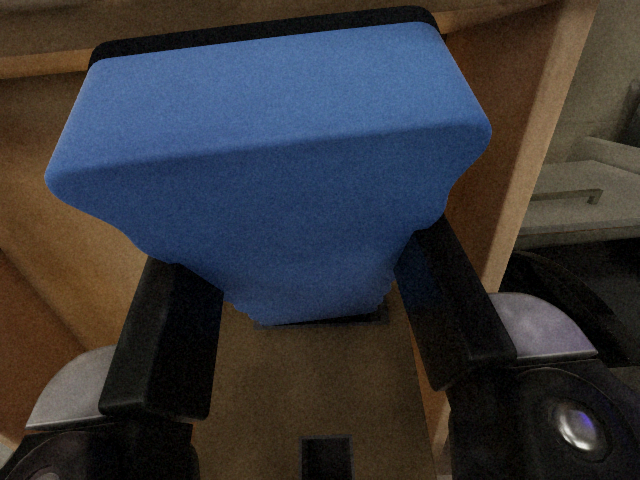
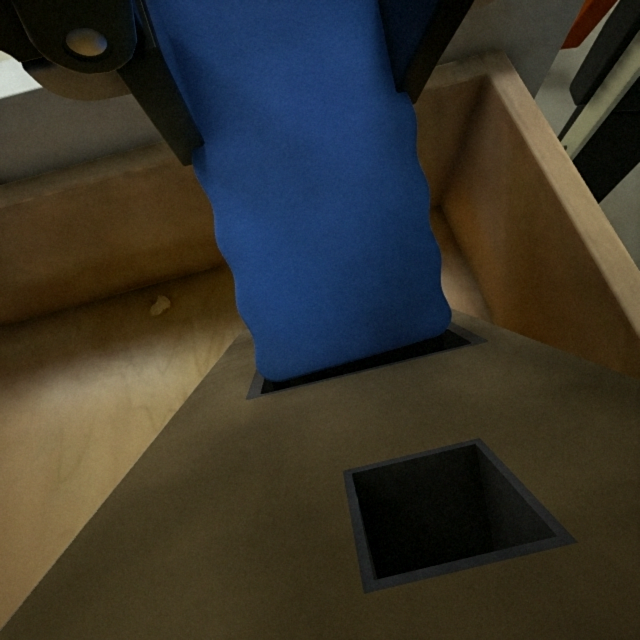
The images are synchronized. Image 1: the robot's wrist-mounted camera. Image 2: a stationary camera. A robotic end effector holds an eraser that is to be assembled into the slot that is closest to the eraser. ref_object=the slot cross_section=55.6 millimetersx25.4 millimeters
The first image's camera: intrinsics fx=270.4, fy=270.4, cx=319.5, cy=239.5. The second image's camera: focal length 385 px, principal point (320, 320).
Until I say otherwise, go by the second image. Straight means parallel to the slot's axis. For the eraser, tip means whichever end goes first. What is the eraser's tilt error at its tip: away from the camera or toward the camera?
The tip is off by 3° away from the camera.

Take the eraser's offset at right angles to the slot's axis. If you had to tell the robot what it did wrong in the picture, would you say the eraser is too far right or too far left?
I'd say it's too far left.

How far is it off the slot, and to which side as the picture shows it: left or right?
1.5 mm to the left

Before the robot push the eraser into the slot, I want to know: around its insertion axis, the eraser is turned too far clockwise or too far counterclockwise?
Too far counterclockwise

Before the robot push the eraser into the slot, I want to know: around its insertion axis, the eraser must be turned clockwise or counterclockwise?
Clockwise

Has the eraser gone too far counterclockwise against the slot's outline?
Yes
